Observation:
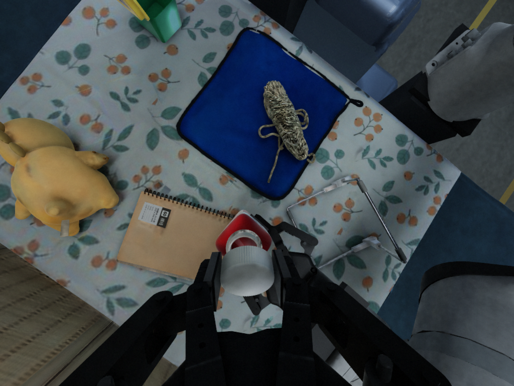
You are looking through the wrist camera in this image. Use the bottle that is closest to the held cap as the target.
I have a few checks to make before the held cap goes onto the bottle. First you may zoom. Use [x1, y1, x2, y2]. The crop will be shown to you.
[200, 210, 310, 320]
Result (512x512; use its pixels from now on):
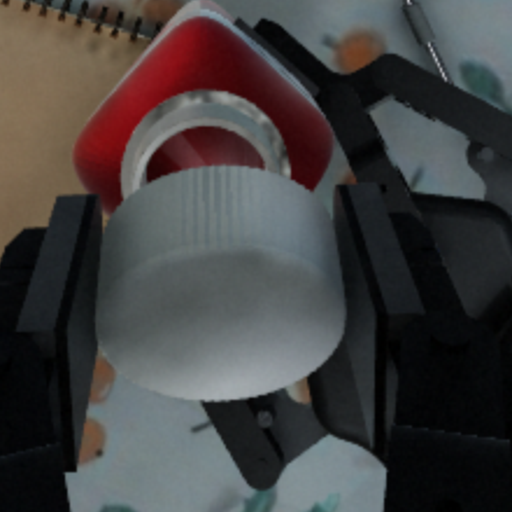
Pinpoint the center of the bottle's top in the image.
(205, 192)
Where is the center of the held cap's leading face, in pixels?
(219, 246)
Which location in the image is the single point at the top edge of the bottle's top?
(206, 116)
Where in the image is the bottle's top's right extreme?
(280, 191)
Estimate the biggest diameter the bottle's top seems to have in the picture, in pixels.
154
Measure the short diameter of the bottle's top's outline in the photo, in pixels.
148
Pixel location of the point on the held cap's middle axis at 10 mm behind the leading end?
(220, 296)
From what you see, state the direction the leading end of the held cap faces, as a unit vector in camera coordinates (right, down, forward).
[-0.06, -0.54, 0.84]
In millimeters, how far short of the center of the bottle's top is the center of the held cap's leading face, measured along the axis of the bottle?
Can't tell exactly when looking along the axis: about 42 to 65 mm. A look from the side would settle it.
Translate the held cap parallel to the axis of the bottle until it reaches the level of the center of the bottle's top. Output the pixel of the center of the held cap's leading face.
(214, 185)
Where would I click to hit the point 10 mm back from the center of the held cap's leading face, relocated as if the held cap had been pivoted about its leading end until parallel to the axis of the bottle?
(221, 264)
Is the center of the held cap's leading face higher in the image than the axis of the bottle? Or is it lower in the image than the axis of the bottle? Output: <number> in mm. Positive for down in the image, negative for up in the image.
-1.6
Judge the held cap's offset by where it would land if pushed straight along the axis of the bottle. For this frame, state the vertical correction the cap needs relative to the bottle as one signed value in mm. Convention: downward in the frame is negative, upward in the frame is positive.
-1.6 mm
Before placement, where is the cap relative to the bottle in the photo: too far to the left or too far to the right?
It's too far to the right.
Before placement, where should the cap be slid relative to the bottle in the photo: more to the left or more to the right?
It should be slid more to the left.
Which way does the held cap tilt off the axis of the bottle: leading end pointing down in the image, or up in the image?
up
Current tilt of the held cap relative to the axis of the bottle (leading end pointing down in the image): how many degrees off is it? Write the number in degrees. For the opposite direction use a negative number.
-35.1
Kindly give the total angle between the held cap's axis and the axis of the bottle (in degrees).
35.1
